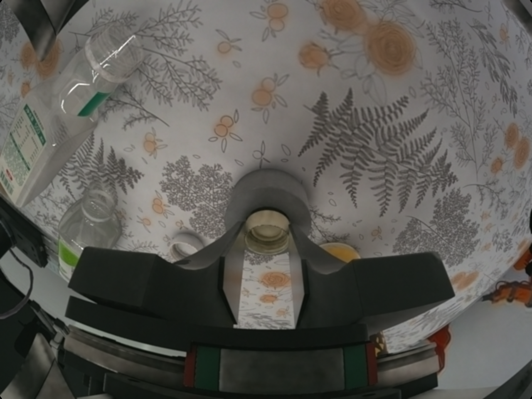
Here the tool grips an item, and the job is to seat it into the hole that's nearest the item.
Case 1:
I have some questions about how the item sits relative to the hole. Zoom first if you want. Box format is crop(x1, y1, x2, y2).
crop(220, 150, 320, 250)
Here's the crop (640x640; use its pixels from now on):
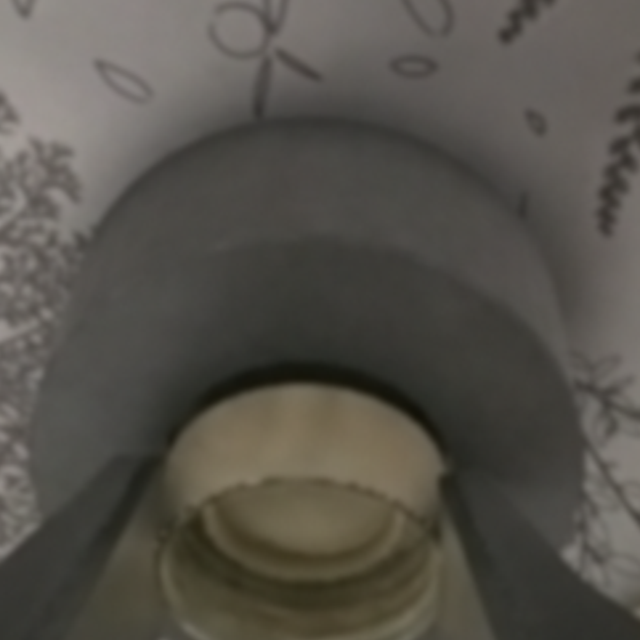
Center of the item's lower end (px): (305, 486)
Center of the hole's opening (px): (305, 483)
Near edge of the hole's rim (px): (311, 361)
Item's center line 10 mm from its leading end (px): (302, 556)
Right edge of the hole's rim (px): (451, 490)
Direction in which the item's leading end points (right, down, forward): [0.03, -0.64, 0.76]
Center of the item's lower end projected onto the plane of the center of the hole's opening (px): (306, 462)

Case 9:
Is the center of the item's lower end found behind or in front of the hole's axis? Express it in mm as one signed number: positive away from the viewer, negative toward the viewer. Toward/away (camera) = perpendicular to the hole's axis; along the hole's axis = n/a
-3.0

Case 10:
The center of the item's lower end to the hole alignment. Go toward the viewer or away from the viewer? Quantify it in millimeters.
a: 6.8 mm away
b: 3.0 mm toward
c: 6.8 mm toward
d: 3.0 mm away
d

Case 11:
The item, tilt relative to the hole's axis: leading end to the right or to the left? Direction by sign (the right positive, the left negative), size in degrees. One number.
-1

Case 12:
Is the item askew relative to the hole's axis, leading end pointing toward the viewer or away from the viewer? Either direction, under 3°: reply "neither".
Toward

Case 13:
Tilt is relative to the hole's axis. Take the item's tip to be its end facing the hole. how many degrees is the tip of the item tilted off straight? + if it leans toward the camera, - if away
+8°
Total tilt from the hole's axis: 8°
